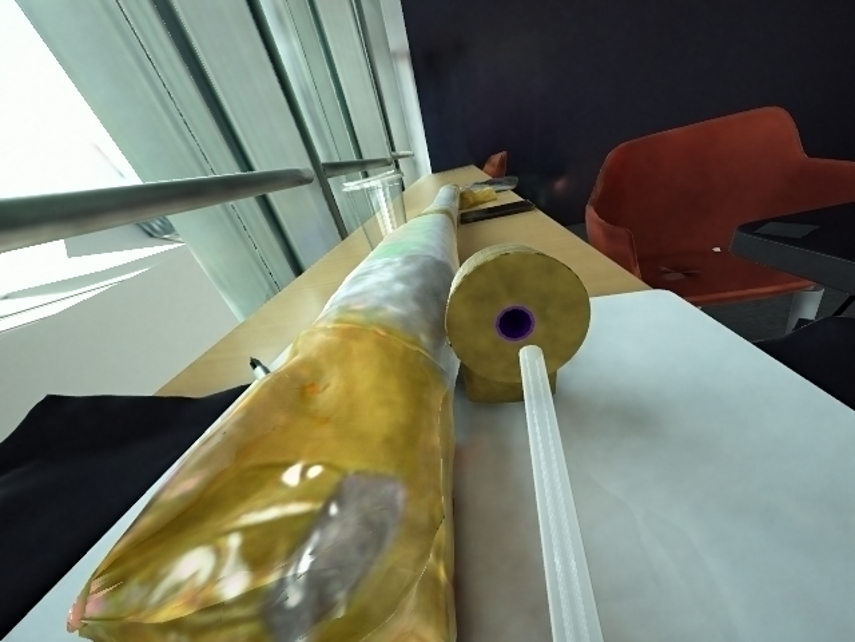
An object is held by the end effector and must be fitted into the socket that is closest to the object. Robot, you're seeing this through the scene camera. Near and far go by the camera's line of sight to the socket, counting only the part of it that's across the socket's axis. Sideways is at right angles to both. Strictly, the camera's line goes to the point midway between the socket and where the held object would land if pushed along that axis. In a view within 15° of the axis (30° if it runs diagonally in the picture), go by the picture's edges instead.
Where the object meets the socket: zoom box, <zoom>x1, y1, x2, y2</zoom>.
<zoom>440, 300, 620, 480</zoom>
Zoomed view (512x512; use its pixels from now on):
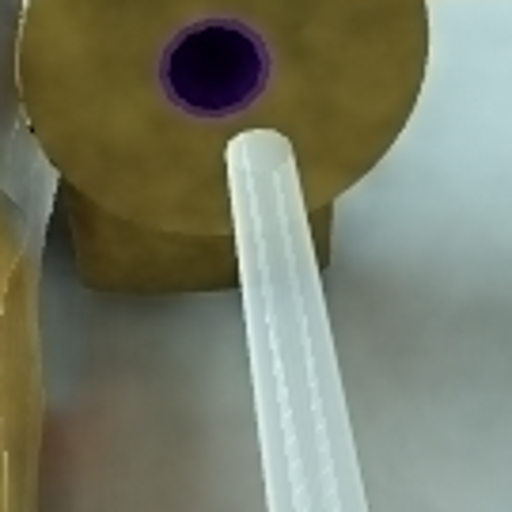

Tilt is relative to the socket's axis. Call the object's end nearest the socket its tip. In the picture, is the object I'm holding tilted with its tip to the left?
No

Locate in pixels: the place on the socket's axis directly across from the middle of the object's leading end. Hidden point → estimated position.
(234, 112)

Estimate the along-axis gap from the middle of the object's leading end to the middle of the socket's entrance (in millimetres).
11 mm

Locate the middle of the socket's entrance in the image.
(214, 69)

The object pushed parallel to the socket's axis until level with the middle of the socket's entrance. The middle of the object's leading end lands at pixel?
(235, 103)

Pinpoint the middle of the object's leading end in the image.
(258, 151)

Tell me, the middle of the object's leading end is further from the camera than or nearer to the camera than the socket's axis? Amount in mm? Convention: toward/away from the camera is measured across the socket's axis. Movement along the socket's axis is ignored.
Further, 5 mm

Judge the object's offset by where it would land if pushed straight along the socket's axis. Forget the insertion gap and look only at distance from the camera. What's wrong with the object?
Too far from the camera.

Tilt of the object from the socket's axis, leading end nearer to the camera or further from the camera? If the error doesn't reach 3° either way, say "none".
Nearer

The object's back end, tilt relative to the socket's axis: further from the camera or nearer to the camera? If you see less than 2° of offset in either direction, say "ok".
Further

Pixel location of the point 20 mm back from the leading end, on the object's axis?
(290, 343)

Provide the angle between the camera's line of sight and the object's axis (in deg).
46°

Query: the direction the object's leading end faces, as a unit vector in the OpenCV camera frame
[0.18, -0.63, 0.76]
